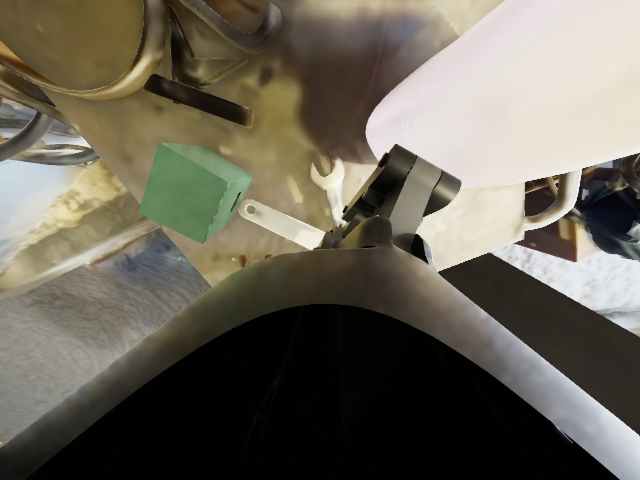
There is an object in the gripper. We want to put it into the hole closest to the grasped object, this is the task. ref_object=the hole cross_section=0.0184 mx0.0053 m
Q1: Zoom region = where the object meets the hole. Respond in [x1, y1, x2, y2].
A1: [200, 160, 300, 260]
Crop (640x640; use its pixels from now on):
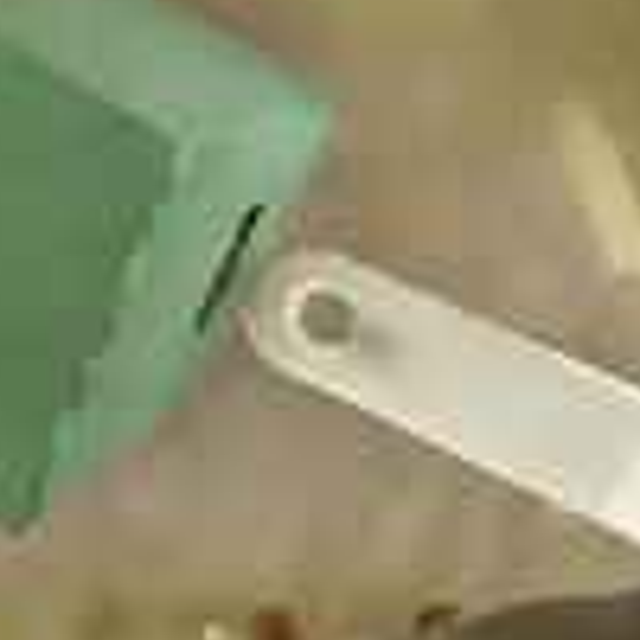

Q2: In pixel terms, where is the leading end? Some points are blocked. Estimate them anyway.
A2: [245, 280]

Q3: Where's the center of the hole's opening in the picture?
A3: [224, 274]

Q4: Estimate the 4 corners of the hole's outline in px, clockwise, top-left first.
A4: [248, 208], [265, 200], [201, 335], [183, 347]

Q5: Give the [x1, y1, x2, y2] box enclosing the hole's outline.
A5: [183, 200, 265, 347]

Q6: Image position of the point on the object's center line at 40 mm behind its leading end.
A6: [557, 426]

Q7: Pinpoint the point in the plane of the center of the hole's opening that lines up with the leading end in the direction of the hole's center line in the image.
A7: [235, 275]

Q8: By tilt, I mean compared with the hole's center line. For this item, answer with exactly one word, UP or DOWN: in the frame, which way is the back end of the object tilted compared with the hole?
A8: UP

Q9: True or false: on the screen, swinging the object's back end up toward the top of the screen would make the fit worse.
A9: True

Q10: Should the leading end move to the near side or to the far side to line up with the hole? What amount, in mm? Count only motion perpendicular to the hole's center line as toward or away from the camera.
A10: Unclear from this view: somewhere between 15.0 mm to the near side and 1.0 mm to the near side. A closer look or another angle would help.
